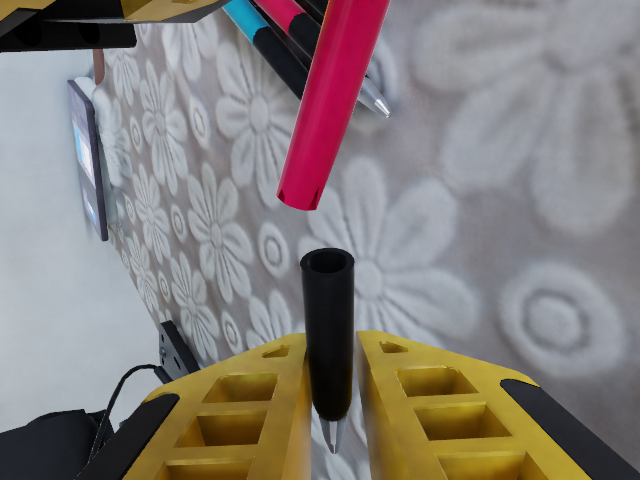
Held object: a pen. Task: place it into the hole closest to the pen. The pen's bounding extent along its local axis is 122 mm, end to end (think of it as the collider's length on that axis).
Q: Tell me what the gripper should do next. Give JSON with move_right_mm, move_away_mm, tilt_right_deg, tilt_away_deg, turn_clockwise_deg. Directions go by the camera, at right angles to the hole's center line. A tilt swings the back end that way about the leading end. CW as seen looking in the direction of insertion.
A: {"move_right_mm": 4.6, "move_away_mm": 2.6, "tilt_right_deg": -19, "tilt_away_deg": 3, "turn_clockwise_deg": 0}
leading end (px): x=298, y=199
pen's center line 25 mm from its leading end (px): x=349, y=35
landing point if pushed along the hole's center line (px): x=303, y=270
